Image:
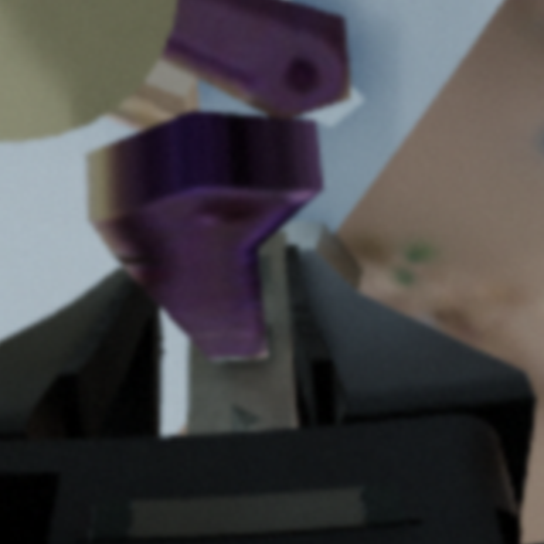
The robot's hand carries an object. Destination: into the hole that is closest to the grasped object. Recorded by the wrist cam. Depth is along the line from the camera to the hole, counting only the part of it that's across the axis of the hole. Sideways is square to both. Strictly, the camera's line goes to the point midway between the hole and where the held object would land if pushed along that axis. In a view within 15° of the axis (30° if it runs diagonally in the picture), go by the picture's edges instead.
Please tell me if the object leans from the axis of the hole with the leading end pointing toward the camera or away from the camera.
Away
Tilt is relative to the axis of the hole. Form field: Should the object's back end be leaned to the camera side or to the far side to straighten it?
The back end should be leaned 12.9° to the far side.
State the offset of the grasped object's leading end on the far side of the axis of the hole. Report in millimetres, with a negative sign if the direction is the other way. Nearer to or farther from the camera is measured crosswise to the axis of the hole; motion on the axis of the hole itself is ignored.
-1.5
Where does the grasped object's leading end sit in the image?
(238, 341)
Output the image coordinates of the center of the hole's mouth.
(241, 344)
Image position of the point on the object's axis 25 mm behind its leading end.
(229, 322)
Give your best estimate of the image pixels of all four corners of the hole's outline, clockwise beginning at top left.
(209, 328), (272, 323), (273, 361), (209, 365)
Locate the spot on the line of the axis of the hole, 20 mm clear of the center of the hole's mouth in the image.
(227, 313)
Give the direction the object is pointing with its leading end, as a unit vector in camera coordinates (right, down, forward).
[0.13, 0.41, 0.90]
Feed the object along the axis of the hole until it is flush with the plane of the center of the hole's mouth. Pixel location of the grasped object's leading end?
(242, 350)
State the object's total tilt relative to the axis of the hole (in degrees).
12.9
